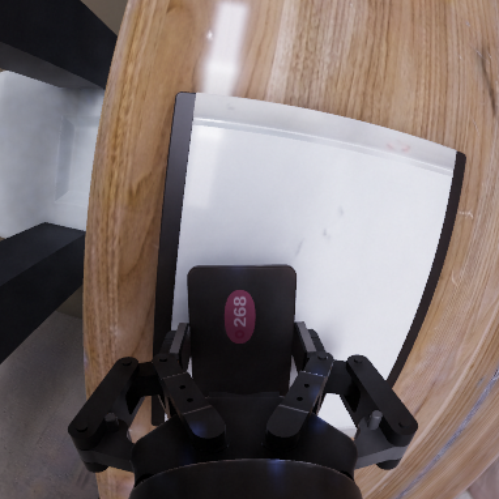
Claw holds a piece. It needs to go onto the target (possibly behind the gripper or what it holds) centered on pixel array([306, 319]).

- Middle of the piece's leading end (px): (241, 336)
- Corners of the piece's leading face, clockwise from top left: (187, 264), (295, 263), (286, 393), (194, 394)
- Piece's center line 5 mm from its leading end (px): (241, 340)
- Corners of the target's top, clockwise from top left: (175, 89), (467, 153), (365, 436), (150, 426)
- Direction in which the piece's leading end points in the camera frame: [0.06, -0.10, 0.99]
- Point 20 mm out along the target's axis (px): (312, 334)
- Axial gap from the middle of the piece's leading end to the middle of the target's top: 20 mm
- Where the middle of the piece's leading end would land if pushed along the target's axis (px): (240, 321)

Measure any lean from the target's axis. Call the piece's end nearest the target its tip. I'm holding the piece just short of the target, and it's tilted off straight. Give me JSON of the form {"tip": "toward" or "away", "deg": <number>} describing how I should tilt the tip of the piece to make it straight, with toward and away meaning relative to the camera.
{"tip": "toward", "deg": 7}

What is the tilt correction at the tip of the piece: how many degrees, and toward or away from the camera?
7° toward the camera

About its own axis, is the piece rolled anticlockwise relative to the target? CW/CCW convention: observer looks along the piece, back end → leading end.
Yes

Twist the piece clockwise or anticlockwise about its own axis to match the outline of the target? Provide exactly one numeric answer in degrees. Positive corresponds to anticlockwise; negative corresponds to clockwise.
-9
